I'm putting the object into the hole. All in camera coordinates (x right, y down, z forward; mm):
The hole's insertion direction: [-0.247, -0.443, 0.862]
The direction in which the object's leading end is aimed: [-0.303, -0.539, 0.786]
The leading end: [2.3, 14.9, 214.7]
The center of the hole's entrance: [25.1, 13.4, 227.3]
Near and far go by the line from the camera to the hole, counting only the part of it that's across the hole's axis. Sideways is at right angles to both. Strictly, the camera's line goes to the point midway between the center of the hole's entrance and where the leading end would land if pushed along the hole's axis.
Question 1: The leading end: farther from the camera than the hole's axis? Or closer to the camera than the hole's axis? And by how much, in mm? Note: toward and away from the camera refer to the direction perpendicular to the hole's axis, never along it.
closer, 15.7 mm
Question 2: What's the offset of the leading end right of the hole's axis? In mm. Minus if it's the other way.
-20.0
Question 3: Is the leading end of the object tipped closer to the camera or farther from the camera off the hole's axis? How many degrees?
closer, 8°
